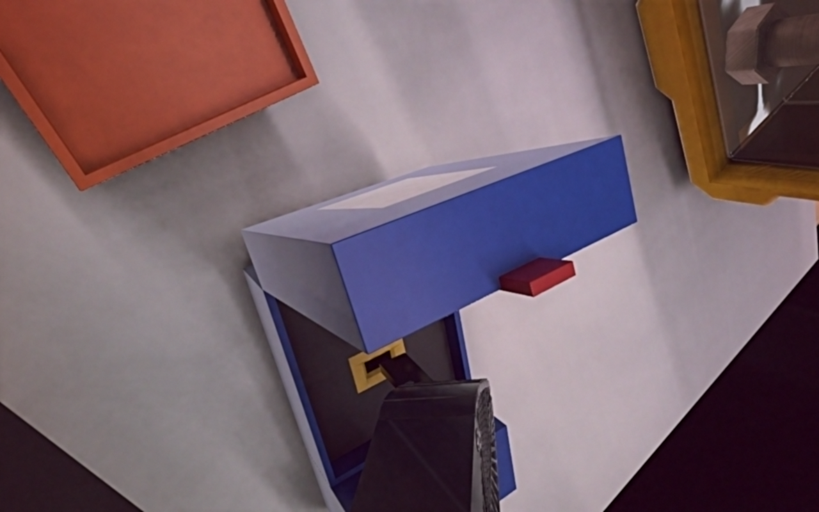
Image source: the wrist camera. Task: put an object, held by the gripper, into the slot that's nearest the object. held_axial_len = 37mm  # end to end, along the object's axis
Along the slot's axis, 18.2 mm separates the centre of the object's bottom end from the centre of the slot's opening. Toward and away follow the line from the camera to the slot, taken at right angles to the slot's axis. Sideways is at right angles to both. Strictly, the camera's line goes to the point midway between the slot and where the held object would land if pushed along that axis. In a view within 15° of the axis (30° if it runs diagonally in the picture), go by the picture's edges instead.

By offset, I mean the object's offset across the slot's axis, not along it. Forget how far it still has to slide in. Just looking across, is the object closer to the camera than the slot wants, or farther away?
closer
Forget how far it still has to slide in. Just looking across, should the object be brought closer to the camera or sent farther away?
farther away
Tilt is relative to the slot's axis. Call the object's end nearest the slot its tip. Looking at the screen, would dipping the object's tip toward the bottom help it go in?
Yes
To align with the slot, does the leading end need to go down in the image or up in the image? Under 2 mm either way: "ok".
down
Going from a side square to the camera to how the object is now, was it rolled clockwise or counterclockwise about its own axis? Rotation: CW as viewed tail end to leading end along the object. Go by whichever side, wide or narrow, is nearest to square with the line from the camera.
clockwise
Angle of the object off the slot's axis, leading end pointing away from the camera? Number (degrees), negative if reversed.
+2
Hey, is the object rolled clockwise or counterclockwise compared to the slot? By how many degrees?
clockwise, 1°
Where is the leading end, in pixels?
[393, 362]
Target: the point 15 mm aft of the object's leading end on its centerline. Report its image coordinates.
[410, 380]
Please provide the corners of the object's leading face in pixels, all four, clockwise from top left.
[379, 363], [405, 352], [406, 361], [381, 372]
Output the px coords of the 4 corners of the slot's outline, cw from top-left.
[363, 363], [392, 348], [396, 363], [367, 378]
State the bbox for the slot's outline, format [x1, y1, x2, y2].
[363, 348, 396, 378]
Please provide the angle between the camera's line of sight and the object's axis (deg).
37°
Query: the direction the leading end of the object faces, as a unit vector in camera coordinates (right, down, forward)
[-0.45, -0.25, 0.86]
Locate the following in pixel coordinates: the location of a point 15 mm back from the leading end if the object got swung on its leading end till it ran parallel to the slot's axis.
[412, 379]
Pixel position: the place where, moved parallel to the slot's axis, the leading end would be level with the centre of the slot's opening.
[372, 345]
